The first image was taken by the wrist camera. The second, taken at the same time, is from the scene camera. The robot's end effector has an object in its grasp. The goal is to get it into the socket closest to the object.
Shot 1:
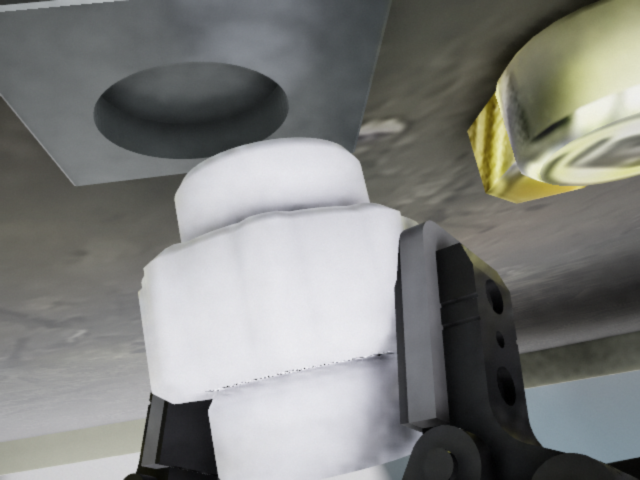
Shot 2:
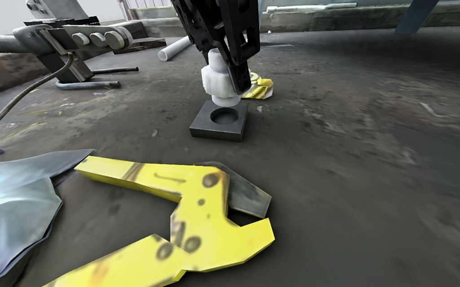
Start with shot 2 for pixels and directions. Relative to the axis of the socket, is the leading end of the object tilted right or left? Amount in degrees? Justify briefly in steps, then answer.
Leading end at (226, 100)
30 mm back along its center line: (226, 80)
If it were straight, that would be at (225, 80)
The difference has a component of 1.0 px right
At about 0.72 px/mm, that's 1.0 / 0.72 = 1.4 mm
Its rear end leans asin(1.4 / 30) = 3° that way, so its leading end points left
Answer: 3 degrees left
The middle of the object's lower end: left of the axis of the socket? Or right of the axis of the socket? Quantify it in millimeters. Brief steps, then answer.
Leading end at (226, 100), socket at (224, 115)
Gap along the axis ≈ 17.0 mm
Pushed straight in, it lands at (227, 110)
Its miss has a component of 2.8 px right
Scale that way ≈ 0.63 px/mm
Offset = 2.8 / 0.63 = 4.4 mm
Answer: 4.4 mm right
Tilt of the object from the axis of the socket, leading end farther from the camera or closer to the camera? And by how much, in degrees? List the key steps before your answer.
If it were straight, the object would be seen about 61° from end-on
It's seen about 64° from end-on
Its rear end leans 64 - 61 = 3° farther from the camera, so its leading end points closer to the camera
Answer: 3 degrees closer
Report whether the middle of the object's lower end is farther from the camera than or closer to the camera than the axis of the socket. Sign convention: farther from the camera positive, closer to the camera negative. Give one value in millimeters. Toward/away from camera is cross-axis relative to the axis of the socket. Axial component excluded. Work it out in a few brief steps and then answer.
Shot 2: leading end at (226, 100), socket at (224, 115)
Shot 1: leading end at (267, 176), socket at (194, 117)
Let g be the gap along the axis, d the offset away from shot 2's camera, and s the offset to the right in shot 2
s ≈ 4.5 mm
In shot 2 it looks 22.1 mm out along the axis: 0.83 g + 0.56 d - 0.01 s = 22.1
In shot 1 it looks 15.0 mm across the axis (right is positive): 0.94 d + 0.35 s = 15.0
Solving: g = 17.0 mm, d = 14.3 mm
Answer: +14.3
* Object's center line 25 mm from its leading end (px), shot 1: (288, 280)
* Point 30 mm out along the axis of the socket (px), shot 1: (207, 237)
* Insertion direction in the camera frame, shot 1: [-0.16, -0.94, 0.29]
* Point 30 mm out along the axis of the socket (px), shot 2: (223, 97)
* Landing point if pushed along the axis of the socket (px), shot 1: (257, 110)
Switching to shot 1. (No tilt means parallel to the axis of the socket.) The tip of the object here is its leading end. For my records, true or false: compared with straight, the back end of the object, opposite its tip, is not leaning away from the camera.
False
